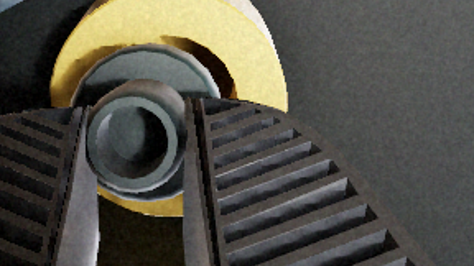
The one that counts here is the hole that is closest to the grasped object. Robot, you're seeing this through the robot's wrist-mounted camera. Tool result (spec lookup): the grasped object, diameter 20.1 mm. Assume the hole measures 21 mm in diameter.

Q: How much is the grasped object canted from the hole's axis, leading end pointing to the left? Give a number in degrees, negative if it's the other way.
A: -3
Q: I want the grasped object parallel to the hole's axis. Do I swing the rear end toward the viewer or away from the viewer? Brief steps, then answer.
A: If it were straight, the grasped object would be seen about 18° from end-on
It's seen about 7° from end-on
Its rear end leans 18 - 7 = 11° toward the viewer, so its leading end points away from the viewer
Final answer: Away
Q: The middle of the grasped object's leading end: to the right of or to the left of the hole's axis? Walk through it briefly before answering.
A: Leading end at (152, 112), hole at (166, 104)
Gap along the axis ≈ 3.6 mm
Pushed straight in, it lands at (153, 105)
Its miss has a component of 12.8 px to the left
Scale that way ≈ 6.74 px/mm
Offset = 12.8 / 6.74 = 1.9 mm
Final answer: Left
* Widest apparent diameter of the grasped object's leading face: 142 px
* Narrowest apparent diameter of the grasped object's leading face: 138 px
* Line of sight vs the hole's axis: 17°
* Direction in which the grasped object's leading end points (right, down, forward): [0.07, 0.06, 1.00]
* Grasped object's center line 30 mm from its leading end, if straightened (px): (135, 193)
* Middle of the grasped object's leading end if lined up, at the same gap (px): (165, 111)
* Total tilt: 11°
